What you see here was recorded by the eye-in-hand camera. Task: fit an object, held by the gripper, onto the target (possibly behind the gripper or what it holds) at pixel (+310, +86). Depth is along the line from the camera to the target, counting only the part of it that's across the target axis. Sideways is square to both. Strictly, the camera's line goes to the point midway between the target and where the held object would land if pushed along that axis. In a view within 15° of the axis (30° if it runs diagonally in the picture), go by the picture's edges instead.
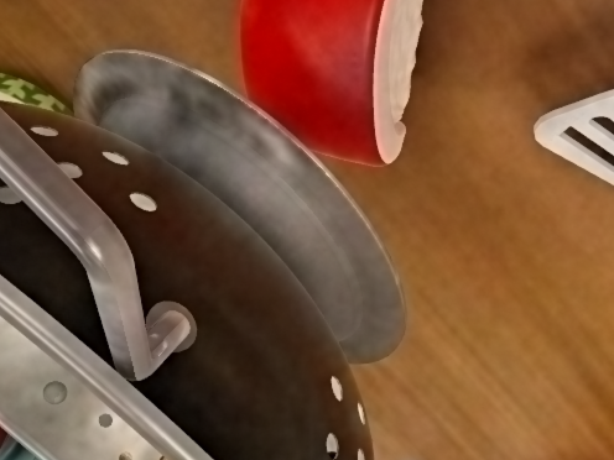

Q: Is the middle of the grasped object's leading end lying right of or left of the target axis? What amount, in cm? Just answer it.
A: Right, 0.23 cm
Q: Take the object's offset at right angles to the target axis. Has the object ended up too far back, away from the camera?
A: No
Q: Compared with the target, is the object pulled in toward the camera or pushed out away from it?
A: Pulled in
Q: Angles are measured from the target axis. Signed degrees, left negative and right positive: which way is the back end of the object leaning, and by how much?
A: -6°
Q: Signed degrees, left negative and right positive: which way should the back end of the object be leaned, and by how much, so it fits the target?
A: +6°
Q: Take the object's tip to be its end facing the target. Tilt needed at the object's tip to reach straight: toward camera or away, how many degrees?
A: Away, 9°
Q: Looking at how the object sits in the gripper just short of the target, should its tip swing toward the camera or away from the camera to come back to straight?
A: Its tip should swing 9° away from the camera.
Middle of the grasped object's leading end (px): (232, 219)
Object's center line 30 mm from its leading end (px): (90, 376)
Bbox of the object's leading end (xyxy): [76, 49, 409, 357]
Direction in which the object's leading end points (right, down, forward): [0.57, -0.68, 0.47]
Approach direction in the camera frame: [0.42, -0.68, 0.60]
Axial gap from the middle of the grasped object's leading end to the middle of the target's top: 3.41 cm
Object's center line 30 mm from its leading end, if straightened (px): (116, 383)
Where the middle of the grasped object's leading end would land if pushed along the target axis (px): (328, 84)
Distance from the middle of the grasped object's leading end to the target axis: 0.38 cm
